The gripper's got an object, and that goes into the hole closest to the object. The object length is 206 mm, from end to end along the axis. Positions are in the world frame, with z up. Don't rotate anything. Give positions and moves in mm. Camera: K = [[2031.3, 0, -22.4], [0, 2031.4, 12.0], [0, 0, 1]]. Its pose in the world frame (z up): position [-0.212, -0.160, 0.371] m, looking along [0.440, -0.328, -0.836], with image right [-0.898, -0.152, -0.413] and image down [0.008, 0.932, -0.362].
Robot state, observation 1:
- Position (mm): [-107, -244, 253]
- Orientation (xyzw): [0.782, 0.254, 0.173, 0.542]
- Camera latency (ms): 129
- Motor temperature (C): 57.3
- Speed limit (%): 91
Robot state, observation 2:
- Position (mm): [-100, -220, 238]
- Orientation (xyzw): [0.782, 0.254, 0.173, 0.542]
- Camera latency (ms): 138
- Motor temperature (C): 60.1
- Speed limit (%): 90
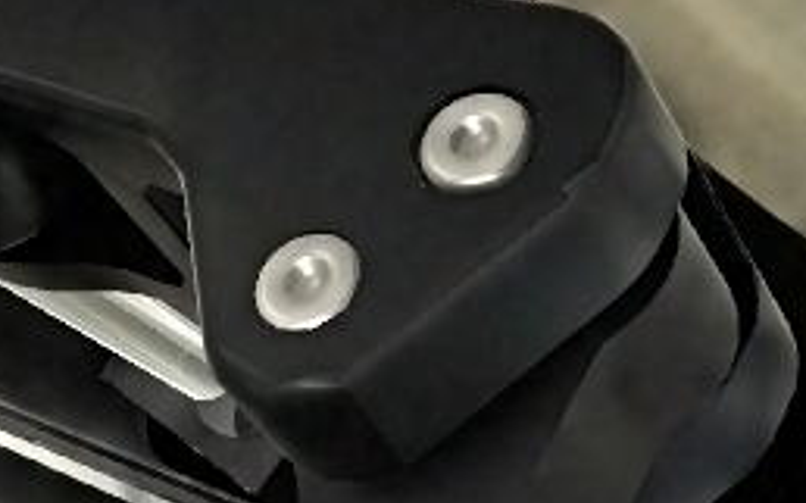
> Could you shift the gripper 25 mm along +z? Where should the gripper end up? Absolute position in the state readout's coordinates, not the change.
[-100, -220, 263]
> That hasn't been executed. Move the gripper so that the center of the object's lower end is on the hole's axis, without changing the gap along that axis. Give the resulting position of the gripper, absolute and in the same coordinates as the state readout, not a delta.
[-106, -217, 238]
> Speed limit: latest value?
90%
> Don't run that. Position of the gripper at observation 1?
[-107, -244, 253]
